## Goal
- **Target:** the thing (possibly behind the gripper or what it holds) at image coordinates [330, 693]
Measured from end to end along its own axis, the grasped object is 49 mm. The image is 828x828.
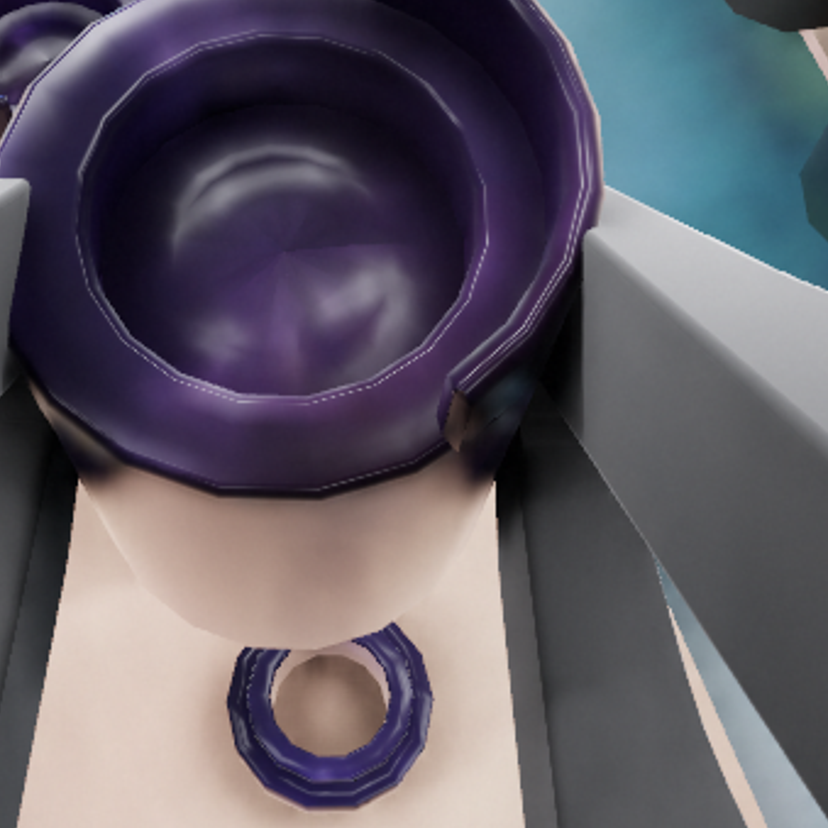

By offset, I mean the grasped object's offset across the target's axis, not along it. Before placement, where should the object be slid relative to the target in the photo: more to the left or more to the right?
It should be slid more to the right.
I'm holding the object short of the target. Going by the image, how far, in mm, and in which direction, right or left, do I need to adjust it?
3.5 mm, right
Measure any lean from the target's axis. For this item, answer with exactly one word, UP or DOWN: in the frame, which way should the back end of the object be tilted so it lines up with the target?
UP
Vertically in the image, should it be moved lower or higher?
Lower
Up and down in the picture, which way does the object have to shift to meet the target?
Down
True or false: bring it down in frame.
True
